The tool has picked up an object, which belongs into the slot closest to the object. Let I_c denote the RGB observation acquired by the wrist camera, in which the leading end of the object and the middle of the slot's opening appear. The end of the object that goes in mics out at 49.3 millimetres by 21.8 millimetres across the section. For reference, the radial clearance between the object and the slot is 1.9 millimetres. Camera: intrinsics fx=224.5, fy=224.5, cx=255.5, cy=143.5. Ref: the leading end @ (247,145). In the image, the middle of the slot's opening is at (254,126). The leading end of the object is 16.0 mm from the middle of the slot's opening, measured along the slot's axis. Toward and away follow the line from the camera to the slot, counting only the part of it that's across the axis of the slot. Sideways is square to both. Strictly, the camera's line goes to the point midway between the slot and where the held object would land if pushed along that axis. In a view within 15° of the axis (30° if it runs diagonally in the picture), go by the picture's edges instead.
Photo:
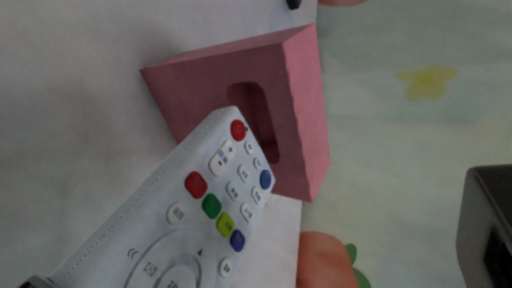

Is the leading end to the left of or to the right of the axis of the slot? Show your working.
Leading end at (247,145), slot at (254,126)
Gap along the axis ≈ 16.0 mm
Pushed straight in, it lands at (261,129)
Its miss has a component of 7.7 px to the right
Scale that way ≈ 1.75 px/mm
Offset = 7.7 / 1.75 = 4.4 mm
Final answer: Right
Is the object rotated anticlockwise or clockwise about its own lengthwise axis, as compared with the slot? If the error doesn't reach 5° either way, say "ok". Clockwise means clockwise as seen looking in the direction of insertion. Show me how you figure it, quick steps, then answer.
Across its leading end, its midline runs from (225,106) to (265,177)
Matched to the slot, that would run from (231,105) to (259,177)
So it's rolled about 8° anticlockwise
Final answer: Anticlockwise
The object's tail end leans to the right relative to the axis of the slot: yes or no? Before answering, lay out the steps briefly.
Leading end at (247,145)
50 mm back along its center line: (191,230)
If it were straight, that would be at (176,220)
The difference has a component of 17.1 px to the right
At about 2.68 px/mm, that's 17.1 / 2.68 = 6.4 mm
Its tail end leans asin(6.4 / 50) = 7° that way, so its leading end points to the left
Final answer: Yes
